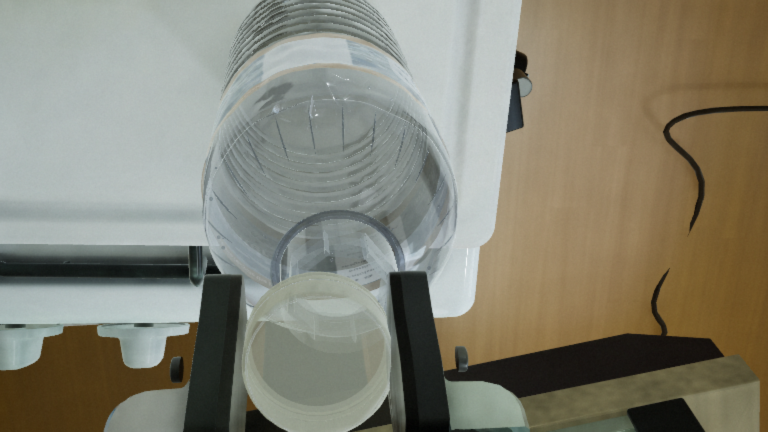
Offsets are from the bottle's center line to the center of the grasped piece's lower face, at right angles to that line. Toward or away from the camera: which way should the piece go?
Toward the camera
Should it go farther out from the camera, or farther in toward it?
Farther in toward the camera, 2.0 mm.
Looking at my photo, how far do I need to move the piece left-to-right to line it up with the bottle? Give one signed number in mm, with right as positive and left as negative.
+5.2 mm
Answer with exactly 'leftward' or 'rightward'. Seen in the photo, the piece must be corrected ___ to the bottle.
rightward
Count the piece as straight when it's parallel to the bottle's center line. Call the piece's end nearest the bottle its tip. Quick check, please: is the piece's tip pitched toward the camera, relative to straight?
No
